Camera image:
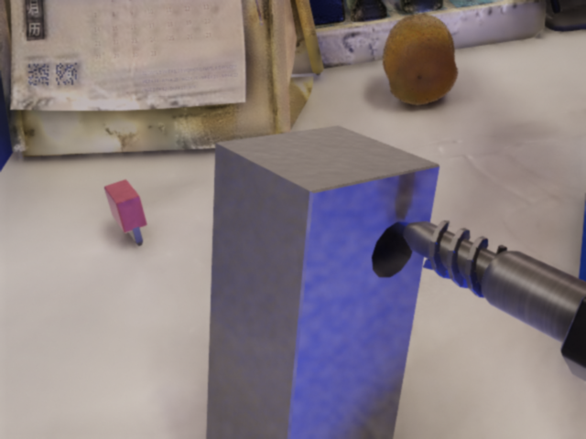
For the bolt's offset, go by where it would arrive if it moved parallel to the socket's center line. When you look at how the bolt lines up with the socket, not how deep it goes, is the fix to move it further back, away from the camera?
Yes

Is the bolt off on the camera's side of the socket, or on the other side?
the camera's side

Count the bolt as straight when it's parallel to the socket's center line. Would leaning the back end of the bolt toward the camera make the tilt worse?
No

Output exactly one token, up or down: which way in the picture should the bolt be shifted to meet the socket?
down

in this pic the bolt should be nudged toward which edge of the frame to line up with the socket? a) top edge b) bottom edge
b
